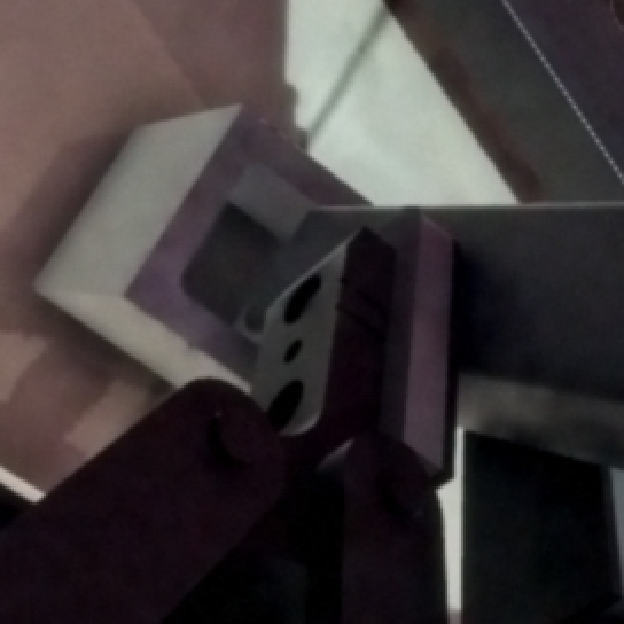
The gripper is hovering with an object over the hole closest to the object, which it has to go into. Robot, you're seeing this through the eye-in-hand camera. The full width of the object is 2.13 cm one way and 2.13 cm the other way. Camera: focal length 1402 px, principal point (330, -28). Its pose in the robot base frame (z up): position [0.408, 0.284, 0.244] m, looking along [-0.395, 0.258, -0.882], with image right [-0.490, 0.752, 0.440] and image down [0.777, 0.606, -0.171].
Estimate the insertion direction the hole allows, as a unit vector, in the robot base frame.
[0.00, 0.00, -1.00]
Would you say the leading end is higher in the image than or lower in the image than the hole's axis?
Lower
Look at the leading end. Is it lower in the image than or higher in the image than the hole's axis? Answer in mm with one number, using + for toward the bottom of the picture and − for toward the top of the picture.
5.2
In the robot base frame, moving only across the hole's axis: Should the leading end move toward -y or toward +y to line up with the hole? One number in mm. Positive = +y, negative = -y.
-10.3
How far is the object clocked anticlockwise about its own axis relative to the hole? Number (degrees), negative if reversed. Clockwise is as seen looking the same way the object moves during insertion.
0
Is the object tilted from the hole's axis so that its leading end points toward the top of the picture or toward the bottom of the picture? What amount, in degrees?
1° up
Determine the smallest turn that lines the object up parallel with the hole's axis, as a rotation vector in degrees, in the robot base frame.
[0, -1, 0]
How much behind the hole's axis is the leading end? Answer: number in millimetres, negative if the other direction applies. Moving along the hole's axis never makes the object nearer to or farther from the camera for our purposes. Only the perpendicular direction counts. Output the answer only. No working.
8.8
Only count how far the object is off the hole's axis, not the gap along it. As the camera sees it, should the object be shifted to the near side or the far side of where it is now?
the near side
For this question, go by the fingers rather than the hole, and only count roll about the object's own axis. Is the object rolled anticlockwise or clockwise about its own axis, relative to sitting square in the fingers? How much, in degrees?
0°
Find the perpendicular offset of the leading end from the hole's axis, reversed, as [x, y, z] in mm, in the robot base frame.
[-0.2, -10.3, 0.0]
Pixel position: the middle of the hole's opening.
(272, 262)
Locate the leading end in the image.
(331, 301)
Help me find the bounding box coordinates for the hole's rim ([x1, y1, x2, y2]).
[173, 156, 364, 369]
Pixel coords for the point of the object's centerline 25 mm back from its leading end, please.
(412, 311)
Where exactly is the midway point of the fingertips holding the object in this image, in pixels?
(462, 367)
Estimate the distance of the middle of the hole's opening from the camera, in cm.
21.3 cm
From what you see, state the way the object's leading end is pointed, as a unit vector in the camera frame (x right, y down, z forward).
[-0.43, 0.15, 0.89]
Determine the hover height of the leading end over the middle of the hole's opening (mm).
2.3
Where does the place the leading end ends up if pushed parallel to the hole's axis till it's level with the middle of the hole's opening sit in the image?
(324, 300)
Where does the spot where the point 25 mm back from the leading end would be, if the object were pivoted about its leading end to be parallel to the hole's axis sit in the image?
(413, 308)
